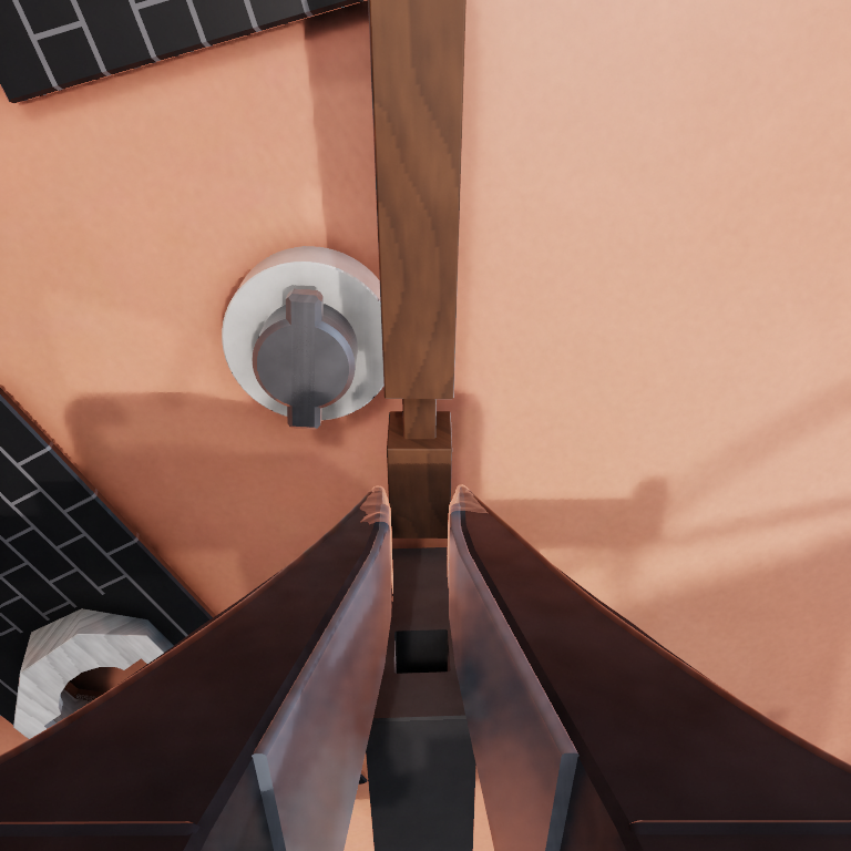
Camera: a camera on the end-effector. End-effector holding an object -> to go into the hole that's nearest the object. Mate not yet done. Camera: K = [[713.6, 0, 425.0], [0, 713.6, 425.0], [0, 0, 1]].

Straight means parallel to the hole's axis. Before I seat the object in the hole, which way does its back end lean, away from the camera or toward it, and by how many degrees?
Toward the camera, by 7 degrees.
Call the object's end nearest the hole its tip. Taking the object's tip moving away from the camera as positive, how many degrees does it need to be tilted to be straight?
-7°
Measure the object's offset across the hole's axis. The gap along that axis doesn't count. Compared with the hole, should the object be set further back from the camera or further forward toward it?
Further back
